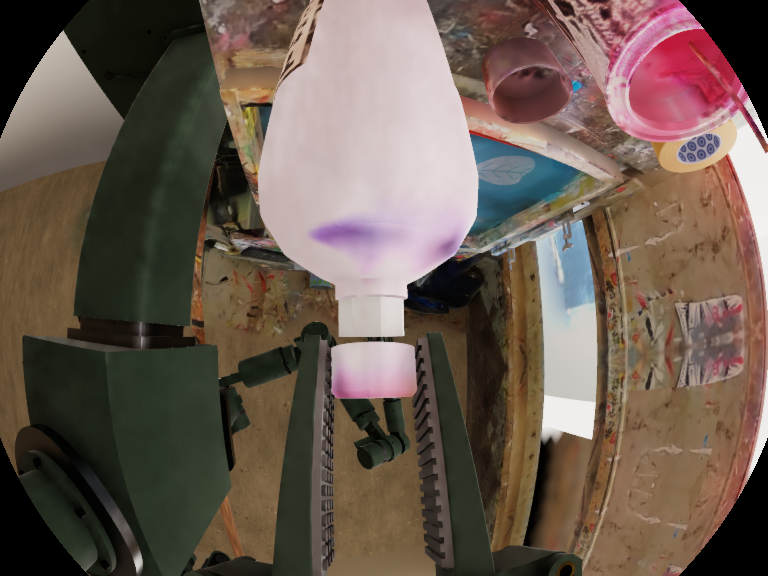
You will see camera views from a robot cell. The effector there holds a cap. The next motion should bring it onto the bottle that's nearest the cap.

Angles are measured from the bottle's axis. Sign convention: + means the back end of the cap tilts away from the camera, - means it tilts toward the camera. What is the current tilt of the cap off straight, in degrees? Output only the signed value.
-14
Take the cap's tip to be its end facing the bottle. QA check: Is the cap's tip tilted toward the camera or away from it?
The tip is tilted 14° away from the camera.
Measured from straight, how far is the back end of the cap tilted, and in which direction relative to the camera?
14°, toward the camera
